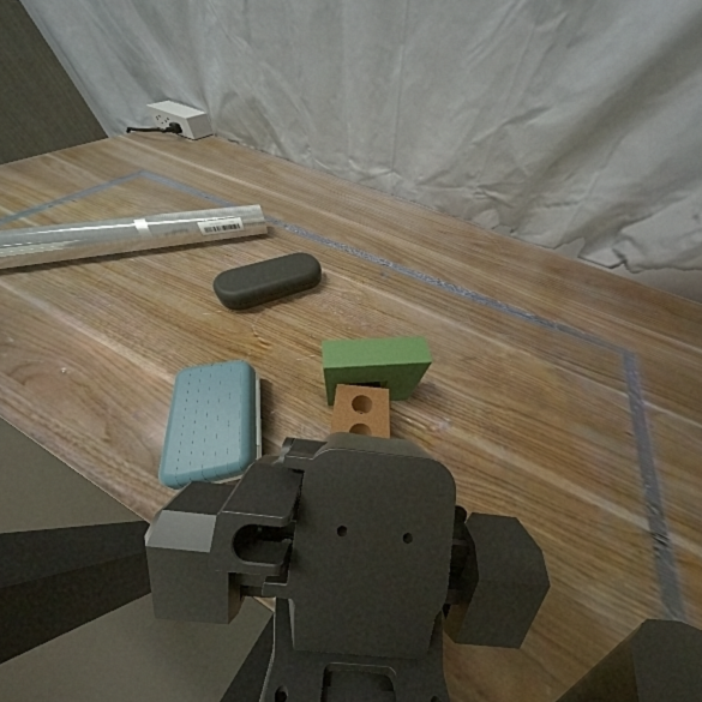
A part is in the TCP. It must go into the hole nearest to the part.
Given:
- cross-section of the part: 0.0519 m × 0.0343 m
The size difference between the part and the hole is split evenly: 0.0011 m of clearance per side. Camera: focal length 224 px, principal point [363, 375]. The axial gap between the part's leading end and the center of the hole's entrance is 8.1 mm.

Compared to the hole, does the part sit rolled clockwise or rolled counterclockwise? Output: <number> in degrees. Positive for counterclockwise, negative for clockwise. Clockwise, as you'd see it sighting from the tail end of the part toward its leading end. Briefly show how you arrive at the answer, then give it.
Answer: Across its leading end, its midline runs from [336, 392] to [385, 397]
Matched to the hole, that would run from [336, 392] to [386, 396]
So it's rolled about 1° clockwise
Answer: -1
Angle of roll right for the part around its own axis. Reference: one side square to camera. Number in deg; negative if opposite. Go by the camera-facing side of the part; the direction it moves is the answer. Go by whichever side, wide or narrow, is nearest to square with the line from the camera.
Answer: 4
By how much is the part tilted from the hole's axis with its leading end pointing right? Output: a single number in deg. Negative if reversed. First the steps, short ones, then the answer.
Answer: Leading end at [361, 394]
30 mm back along its center line: [359, 421]
If it were straight, that would be at [365, 422]
The difference has a component of 5.0 px left
At about 1.02 px/mm, that's 5.0 / 1.02 = 4.9 mm
Its tail end leans asin(4.9 / 30) = 9° that way, so its leading end points right
Answer: 9
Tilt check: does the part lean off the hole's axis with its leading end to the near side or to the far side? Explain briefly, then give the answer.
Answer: If it were straight, the part would be seen about 66° from end-on
It's seen about 60° from end-on
Its tail end leans 66 - 60 = 6° to the near side, so its leading end points to the far side
Answer: Far side
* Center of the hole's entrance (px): [360, 390]
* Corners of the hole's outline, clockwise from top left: [335, 384], [387, 380], [382, 395], [336, 398]
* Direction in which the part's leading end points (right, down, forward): [0.05, -0.81, 0.58]
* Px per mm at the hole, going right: 0.9
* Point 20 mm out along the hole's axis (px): [362, 407]
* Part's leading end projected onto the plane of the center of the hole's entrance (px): [360, 387]
